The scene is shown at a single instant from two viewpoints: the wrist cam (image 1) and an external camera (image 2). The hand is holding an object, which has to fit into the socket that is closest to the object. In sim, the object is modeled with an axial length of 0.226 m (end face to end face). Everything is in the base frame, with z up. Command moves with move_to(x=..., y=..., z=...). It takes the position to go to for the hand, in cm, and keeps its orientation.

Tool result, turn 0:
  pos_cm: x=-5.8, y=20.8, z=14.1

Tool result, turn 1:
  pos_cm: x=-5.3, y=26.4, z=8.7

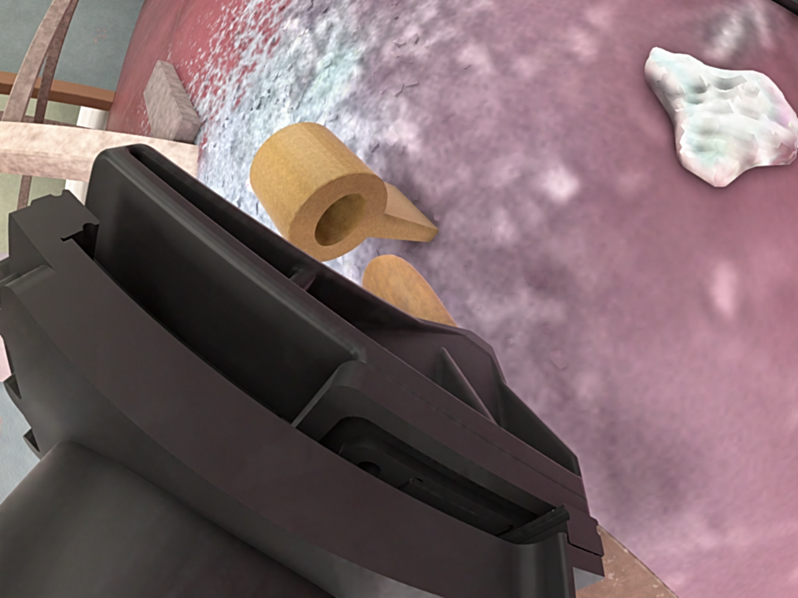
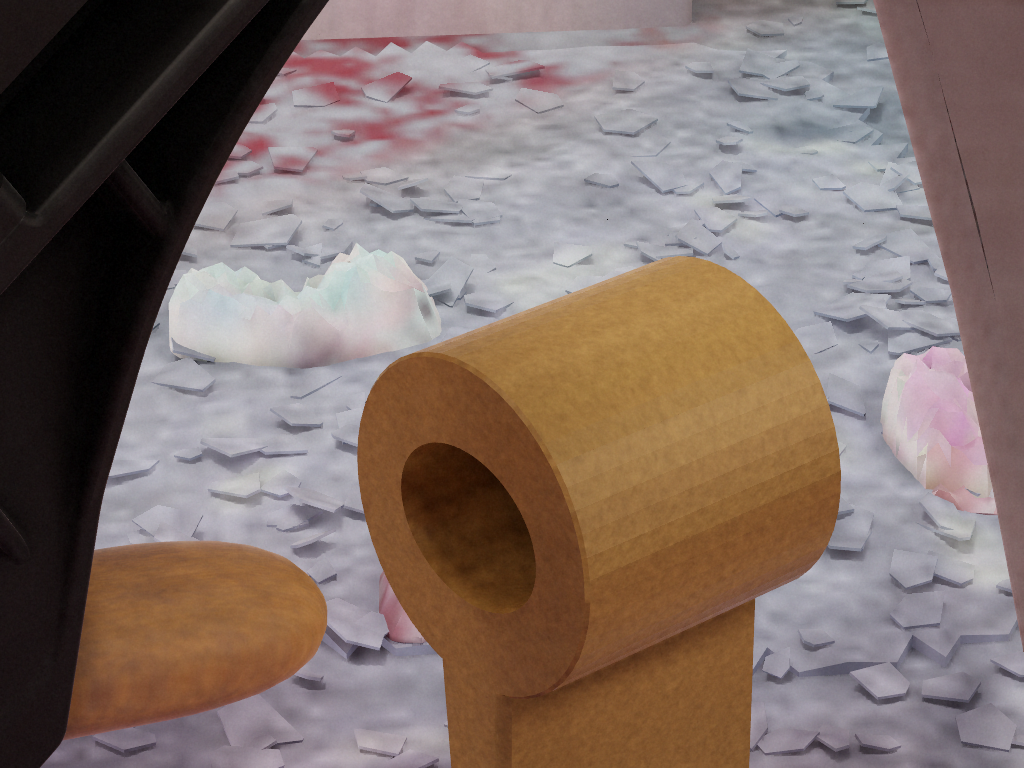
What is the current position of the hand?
x=-5.3, y=26.4, z=8.7
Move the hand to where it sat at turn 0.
move_to(x=-5.8, y=20.8, z=14.1)
